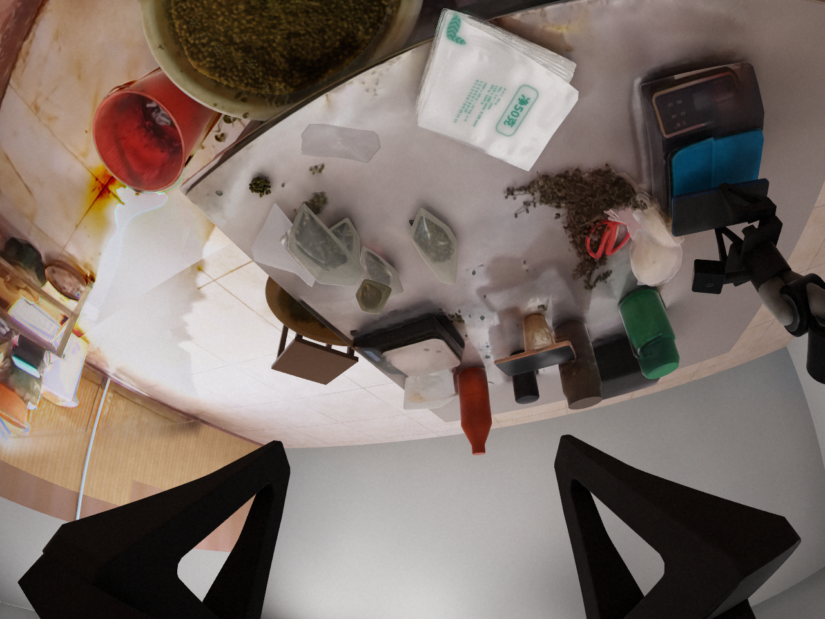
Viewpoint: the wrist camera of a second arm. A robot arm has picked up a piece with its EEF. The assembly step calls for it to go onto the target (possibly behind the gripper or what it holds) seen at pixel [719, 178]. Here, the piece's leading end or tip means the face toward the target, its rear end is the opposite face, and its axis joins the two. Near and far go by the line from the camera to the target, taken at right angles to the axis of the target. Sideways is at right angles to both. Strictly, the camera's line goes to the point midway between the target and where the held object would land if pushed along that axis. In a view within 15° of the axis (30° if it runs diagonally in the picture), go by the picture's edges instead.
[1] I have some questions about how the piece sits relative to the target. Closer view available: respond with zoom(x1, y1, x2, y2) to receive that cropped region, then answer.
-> zoom(620, 80, 800, 260)
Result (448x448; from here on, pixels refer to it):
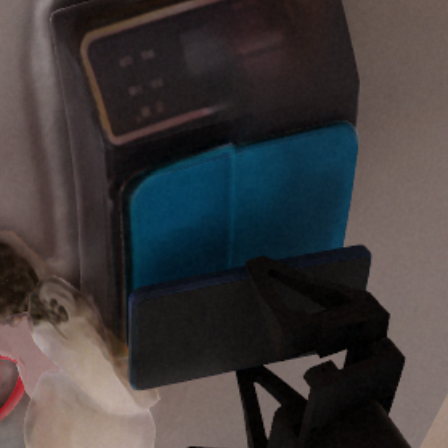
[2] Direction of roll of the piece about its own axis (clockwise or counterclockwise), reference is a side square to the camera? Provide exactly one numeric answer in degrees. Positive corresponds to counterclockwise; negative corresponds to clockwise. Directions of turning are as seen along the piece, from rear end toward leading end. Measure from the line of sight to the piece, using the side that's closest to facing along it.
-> -31
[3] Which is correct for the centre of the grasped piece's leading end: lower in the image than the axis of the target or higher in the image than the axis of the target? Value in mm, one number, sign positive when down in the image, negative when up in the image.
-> +26.1
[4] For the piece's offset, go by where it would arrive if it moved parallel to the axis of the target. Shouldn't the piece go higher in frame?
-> Yes
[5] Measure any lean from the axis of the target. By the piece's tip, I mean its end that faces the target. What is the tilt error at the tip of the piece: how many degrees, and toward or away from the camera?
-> 7° away from the camera
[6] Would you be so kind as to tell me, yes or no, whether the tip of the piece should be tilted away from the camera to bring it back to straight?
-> No
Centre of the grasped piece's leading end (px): (249,312)
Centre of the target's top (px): (247,245)
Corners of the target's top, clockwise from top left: (125,185), (363,116), (334,295), (126,367)
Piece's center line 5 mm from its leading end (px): (252,318)
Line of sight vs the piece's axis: 50°
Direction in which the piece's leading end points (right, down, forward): [0.13, -0.83, 0.55]
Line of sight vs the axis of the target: 54°
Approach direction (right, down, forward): [-0.01, -0.82, 0.57]
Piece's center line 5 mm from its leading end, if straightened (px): (253,318)
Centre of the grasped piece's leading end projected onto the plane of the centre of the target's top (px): (224,280)
